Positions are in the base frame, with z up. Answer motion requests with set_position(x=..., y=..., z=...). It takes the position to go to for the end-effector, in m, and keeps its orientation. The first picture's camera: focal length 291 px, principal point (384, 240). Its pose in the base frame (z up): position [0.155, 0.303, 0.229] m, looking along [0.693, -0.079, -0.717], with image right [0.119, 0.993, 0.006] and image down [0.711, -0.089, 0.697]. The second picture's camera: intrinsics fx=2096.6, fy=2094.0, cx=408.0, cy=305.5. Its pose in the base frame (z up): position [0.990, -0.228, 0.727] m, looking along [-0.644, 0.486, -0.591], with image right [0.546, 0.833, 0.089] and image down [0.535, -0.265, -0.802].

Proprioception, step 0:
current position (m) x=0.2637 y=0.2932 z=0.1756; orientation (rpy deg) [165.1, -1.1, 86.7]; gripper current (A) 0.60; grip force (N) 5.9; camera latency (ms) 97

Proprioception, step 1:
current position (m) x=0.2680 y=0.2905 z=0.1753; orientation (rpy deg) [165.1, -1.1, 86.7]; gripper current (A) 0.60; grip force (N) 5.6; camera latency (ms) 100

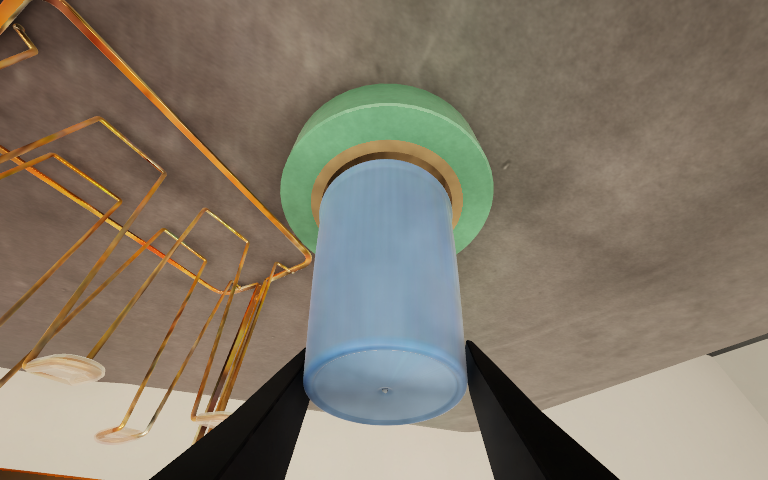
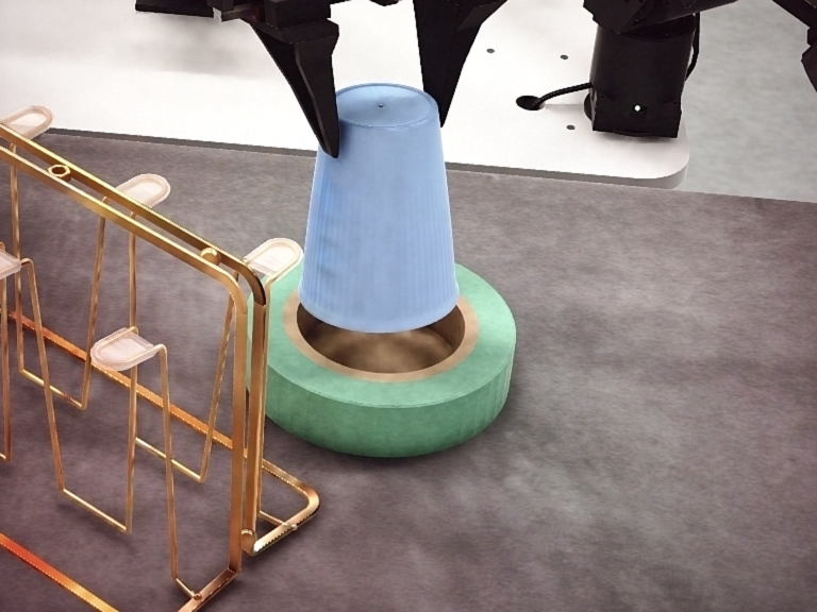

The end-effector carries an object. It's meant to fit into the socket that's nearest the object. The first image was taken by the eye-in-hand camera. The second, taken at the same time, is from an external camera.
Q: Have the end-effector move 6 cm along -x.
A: set_position(x=0.2080, y=0.2905, z=0.1753)
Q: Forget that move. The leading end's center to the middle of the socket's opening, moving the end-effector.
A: set_position(x=0.2721, y=0.2910, z=0.1594)
